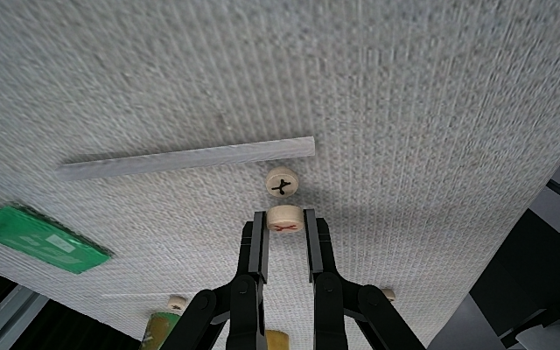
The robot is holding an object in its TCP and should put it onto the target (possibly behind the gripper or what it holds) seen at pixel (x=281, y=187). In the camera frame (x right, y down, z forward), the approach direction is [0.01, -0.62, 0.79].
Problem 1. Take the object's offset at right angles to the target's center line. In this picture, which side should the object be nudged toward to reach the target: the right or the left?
It should be nudged toward the left.

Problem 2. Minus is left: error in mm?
2.1 mm

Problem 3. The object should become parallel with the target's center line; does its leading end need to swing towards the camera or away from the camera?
Away

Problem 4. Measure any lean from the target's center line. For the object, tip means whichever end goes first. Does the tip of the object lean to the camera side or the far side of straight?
It leans to the camera side, by 20°.
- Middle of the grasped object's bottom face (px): (285, 211)
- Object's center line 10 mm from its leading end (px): (285, 226)
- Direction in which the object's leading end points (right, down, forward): [-0.02, -0.85, 0.53]
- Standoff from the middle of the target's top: 23.9 mm
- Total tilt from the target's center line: 20°
